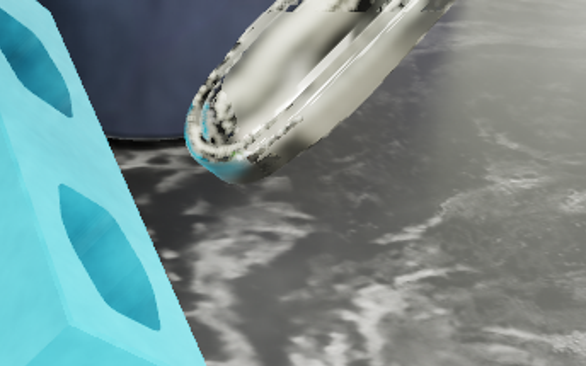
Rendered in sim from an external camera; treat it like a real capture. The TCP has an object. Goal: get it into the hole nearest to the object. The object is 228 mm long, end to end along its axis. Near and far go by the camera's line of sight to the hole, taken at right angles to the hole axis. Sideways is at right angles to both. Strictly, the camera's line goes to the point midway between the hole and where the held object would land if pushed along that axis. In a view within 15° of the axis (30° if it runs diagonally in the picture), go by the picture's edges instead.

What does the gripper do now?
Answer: Shift the object 3.0 mm toward the camera. Then push it straight in.
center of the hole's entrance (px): (109, 255)
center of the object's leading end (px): (201, 161)
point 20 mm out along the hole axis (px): (209, 158)
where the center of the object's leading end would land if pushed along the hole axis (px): (111, 247)
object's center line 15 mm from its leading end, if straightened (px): (280, 85)
